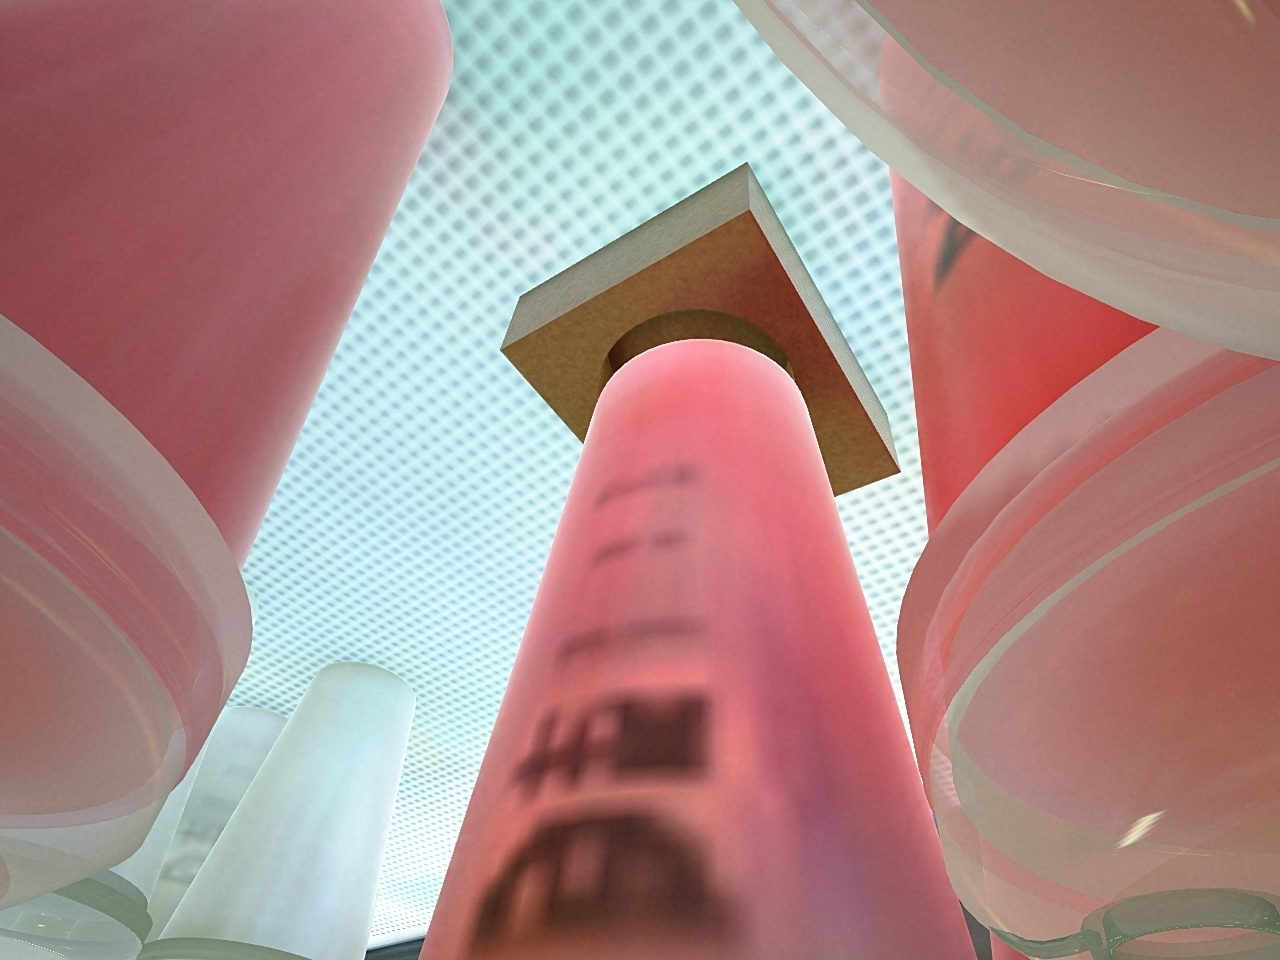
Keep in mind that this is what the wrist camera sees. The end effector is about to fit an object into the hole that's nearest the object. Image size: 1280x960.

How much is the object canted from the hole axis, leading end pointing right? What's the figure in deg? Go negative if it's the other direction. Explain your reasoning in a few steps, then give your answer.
Leading end at [699, 425]
50 mm back along its center line: [698, 577]
If it were straight, that would be at [694, 579]
The difference has a component of 4.2 px right
At about 4.91 px/mm, that's 4.2 / 4.91 = 0.9 mm
Its back end leans asin(0.9 / 50) = 1° that way, so its leading end points left
So: -1
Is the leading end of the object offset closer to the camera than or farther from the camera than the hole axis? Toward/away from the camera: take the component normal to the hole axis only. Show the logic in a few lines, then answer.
Leading end at [699, 425], hole at [695, 395]
Gap along the axis ≈ 36.3 mm
Pushed straight in, it lands at [702, 344]
Its miss has a component of 50.7 px closer to the camera
Scale that way ≈ 2.83 px/mm
Offset = 50.7 / 2.83 = 17.9 mm
So: Closer
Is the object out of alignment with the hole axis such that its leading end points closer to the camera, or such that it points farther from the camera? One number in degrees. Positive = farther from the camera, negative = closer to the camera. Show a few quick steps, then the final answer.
If it were straight, the object would be seen about 39° from end-on
It's seen about 38° from end-on
Its back end leans 39 - 38 = 1° closer to the camera, so its leading end points farther from the camera
So: +1
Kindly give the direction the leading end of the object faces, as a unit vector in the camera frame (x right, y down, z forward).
[0.06, -0.67, 0.74]
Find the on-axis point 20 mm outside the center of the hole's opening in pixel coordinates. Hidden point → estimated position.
[693, 438]
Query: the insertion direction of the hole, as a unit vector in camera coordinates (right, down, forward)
[0.08, -0.68, 0.73]
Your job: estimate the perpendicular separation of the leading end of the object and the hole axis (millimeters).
18.0
